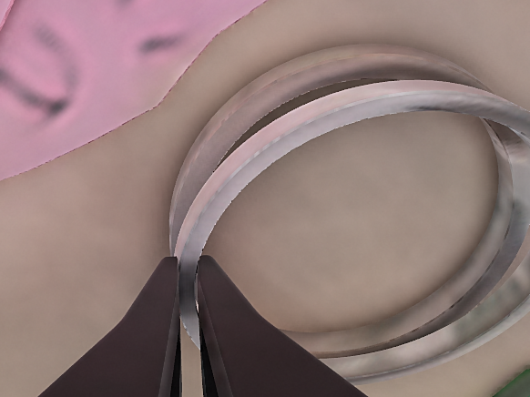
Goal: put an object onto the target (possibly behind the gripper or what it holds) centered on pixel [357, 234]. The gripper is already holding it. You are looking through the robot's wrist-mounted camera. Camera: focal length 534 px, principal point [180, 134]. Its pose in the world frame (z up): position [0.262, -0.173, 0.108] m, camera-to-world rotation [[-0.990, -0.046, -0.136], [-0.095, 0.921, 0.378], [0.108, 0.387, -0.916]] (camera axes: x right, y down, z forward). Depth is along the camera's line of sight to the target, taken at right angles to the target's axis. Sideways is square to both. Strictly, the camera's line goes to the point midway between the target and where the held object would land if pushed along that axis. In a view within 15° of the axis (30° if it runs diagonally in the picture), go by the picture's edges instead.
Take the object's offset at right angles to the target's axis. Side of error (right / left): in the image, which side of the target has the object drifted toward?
Left

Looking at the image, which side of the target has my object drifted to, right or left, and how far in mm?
Left, 1.3 mm

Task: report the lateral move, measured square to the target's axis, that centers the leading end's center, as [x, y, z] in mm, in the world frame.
[-1.6, -0.2, 0.0]

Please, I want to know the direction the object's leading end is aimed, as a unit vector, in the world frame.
[-0.04, -0.14, -0.99]

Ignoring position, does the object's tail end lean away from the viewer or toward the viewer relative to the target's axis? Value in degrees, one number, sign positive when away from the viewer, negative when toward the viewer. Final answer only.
5

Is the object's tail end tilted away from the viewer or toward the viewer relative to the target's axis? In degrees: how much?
5° away

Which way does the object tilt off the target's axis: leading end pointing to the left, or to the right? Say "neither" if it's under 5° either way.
Right

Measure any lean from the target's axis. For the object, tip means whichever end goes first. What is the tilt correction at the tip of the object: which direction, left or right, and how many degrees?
Left, 7°
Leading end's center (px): [363, 252]
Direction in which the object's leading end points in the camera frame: [-0.06, -0.51, 0.86]
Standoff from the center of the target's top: 7.0 mm
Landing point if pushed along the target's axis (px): [350, 234]
